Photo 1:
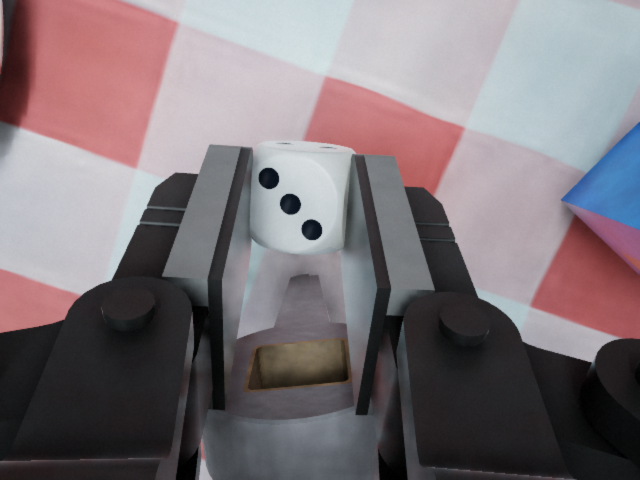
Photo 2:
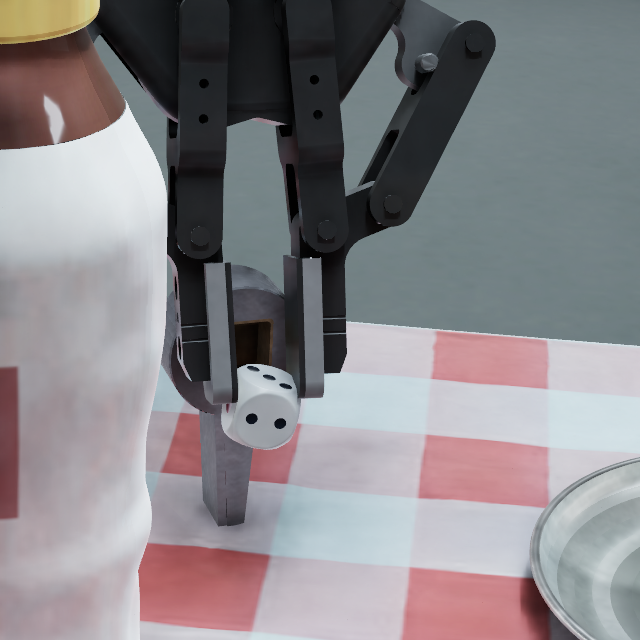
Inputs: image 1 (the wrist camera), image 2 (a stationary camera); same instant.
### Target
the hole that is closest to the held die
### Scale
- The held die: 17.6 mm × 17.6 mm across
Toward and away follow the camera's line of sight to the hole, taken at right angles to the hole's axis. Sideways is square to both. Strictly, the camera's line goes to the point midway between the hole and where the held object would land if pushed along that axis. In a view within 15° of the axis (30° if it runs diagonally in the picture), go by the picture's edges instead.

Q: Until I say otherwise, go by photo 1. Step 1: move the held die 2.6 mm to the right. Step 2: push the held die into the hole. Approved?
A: Not yet. That move goes the wrong way. Swing the held die's back end 9° to the left, pivoting on its leading end. Roll it 13° anticlockwise, as seen from its back end. Shift the held die 2.6 mm to the left. Then slide it straight in.
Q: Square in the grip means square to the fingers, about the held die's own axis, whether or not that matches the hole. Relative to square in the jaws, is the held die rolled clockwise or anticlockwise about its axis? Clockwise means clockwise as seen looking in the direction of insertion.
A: clockwise
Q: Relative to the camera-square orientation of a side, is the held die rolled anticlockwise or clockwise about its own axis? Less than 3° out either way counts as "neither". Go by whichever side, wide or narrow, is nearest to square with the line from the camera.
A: clockwise
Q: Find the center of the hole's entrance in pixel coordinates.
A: [299, 362]
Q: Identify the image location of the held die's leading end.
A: [300, 242]
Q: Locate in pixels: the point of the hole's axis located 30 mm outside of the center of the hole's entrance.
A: [282, 210]
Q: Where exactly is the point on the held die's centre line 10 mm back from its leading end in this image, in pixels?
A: [303, 188]
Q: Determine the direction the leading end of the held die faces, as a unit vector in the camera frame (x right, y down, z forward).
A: [-0.07, 0.96, 0.26]
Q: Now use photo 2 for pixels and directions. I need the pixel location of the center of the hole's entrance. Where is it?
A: [238, 353]
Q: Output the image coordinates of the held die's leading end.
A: [256, 392]
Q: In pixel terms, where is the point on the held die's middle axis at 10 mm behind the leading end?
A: [261, 408]
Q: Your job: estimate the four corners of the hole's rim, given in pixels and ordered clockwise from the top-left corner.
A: [208, 327], [271, 320], [268, 378], [206, 385]
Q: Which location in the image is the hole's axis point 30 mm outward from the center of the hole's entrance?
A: [272, 400]
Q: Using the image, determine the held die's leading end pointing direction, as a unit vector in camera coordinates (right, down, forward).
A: [-0.18, -0.40, 0.90]
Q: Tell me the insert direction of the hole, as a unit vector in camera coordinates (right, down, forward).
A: [-0.34, -0.41, 0.85]
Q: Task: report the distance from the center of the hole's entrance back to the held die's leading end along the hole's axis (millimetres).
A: 23.8 mm
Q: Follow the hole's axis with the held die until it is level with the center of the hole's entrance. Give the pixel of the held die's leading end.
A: [230, 354]
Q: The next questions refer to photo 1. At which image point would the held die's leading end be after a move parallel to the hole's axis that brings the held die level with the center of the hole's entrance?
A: [312, 361]
